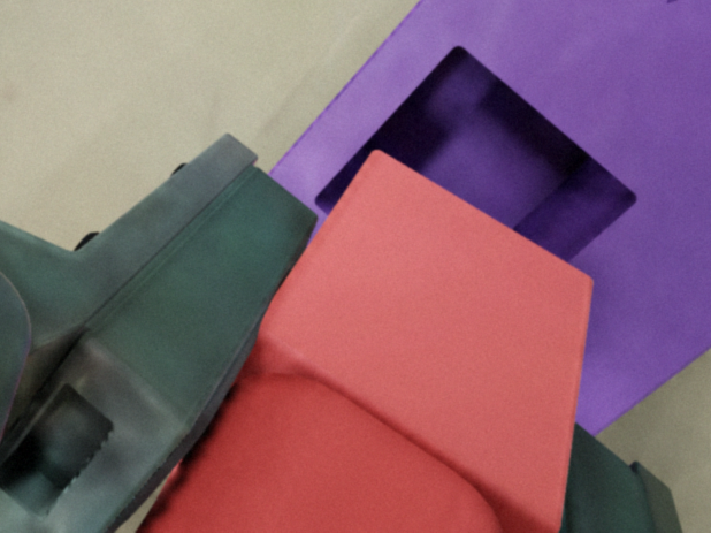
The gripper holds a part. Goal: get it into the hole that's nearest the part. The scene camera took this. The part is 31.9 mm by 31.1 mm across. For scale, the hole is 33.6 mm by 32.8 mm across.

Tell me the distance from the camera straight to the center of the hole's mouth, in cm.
13.0 cm

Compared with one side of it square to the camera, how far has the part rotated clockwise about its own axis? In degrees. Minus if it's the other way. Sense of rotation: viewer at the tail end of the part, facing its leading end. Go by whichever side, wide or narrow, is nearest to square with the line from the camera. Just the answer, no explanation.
+10

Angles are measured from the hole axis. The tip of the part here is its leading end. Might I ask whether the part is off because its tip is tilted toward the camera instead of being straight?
Yes

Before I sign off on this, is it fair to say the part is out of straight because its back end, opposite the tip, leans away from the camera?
Yes

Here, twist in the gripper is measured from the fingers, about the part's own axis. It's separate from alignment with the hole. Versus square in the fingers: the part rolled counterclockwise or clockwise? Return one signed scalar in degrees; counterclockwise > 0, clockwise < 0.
+8

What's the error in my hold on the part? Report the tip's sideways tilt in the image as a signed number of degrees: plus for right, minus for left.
5°

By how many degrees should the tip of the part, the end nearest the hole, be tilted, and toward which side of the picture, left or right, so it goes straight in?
5° to the left

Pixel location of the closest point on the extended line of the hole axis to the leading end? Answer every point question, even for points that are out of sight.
[457, 238]

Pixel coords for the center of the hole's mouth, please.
[465, 199]

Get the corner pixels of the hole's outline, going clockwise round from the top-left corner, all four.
[457, 42], [640, 198], [473, 345], [311, 201]

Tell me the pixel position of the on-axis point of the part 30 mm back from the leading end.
[356, 453]

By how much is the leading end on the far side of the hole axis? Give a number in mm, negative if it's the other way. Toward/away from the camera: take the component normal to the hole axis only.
+9.2

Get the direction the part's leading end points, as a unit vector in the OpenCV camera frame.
[0.42, -0.36, 0.83]

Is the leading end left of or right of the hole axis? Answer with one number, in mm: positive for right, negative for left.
-2.5

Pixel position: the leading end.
[423, 294]

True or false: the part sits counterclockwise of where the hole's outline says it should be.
True.

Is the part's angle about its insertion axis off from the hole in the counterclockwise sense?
Yes.

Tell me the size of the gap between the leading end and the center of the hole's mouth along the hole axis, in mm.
14.8 mm

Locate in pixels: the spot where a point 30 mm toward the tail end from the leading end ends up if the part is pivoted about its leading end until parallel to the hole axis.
[389, 423]
